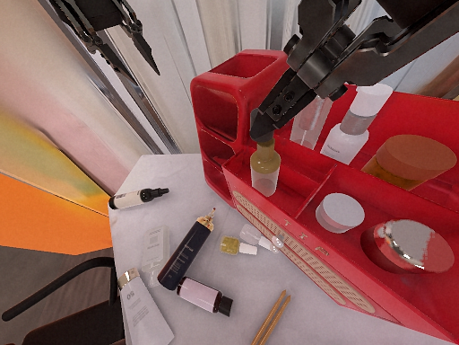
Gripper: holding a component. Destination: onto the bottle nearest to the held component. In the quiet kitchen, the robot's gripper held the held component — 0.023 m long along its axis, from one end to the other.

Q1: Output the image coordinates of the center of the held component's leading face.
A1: (261, 135)
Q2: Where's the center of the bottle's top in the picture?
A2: (266, 141)
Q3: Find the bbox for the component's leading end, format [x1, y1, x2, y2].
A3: [249, 129, 273, 143]
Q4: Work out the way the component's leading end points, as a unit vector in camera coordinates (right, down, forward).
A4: [0.10, 0.63, 0.77]
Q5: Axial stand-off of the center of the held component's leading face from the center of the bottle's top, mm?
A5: 4.5 mm
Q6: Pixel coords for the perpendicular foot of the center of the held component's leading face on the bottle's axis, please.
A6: (266, 137)
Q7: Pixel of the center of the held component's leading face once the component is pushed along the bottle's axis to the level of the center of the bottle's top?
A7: (261, 139)
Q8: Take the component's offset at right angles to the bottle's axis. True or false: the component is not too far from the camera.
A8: False
